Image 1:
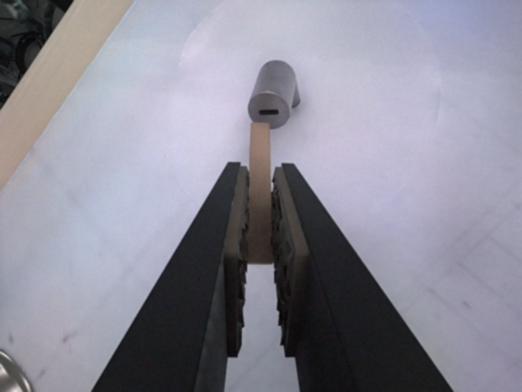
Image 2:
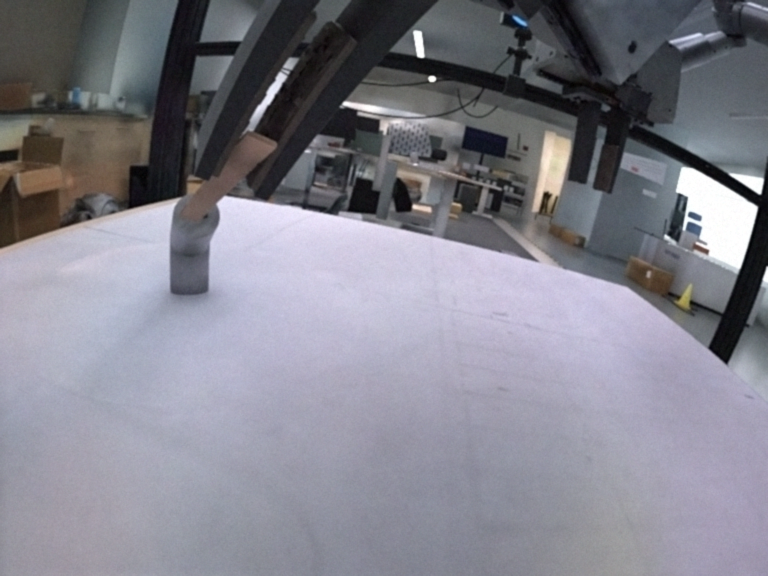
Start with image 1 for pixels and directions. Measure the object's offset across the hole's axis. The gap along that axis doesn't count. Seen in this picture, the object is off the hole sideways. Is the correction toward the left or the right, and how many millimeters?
Toward the right, 2.3 mm
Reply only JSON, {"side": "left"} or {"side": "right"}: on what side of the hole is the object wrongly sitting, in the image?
{"side": "left"}
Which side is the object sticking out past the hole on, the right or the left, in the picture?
left
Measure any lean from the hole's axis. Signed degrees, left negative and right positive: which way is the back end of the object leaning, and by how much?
+10°
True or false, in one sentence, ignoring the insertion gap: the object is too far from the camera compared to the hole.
True, it is too far from the camera.
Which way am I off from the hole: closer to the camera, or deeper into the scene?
Deeper into the scene.
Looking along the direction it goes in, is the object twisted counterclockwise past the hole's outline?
No.
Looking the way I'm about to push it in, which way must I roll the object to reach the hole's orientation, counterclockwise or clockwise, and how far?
Counterclockwise, 13°.
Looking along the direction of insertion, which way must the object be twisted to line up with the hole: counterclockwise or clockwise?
counterclockwise
